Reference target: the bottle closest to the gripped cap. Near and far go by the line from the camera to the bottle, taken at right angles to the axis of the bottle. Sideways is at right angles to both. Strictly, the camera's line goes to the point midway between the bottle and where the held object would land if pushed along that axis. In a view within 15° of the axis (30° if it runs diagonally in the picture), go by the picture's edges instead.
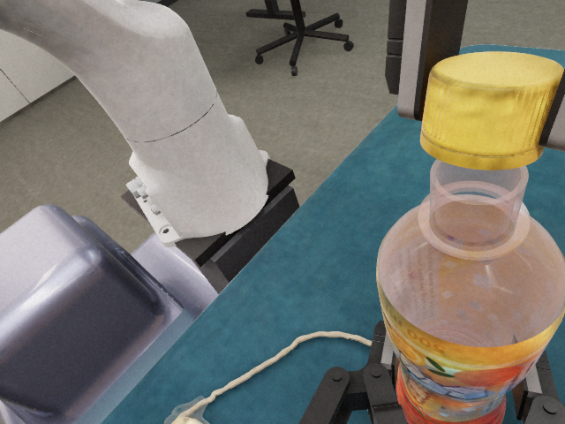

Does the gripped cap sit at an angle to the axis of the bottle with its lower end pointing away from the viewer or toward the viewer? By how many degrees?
toward, 14 degrees
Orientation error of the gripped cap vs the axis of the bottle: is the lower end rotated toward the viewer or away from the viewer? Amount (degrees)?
toward, 14 degrees
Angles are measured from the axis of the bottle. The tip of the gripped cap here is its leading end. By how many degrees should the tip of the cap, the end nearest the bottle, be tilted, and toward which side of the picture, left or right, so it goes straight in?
4° to the right
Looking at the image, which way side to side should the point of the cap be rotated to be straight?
Right
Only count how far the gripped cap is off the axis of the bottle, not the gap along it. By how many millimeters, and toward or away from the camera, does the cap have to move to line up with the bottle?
3.0 mm toward the camera.
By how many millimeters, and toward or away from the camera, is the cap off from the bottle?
3.0 mm away from the camera.
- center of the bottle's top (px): (477, 172)
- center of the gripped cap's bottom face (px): (478, 141)
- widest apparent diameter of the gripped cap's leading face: 124 px
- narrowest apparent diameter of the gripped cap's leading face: 50 px
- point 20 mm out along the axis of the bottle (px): (485, 114)
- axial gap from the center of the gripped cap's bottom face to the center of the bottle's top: 8.7 mm
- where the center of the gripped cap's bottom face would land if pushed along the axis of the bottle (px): (475, 165)
